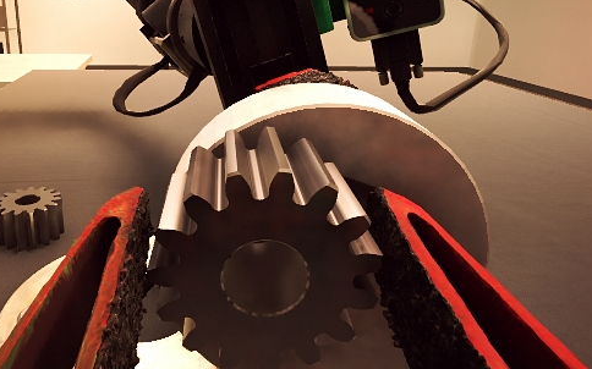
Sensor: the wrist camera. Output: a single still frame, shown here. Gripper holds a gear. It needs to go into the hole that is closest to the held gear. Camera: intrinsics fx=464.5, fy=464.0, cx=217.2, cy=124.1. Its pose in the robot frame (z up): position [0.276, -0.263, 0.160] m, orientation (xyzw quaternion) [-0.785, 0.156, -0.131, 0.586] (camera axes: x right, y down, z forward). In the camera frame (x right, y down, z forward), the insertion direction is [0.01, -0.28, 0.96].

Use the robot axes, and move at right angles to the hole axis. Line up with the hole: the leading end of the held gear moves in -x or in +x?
+x
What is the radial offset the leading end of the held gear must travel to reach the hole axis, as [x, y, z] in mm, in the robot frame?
[15.8, -7.1, -15.3]
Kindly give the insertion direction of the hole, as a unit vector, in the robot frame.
[0.41, 0.91, 0.00]
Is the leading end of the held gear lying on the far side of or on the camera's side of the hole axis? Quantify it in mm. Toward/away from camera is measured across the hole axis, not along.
Camera's side, 19.6 mm
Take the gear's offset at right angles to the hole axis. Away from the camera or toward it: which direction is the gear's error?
Toward the camera.
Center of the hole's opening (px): (321, 265)
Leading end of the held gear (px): (255, 213)
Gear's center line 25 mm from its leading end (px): (265, 278)
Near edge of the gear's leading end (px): (231, 128)
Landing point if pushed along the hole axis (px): (254, 207)
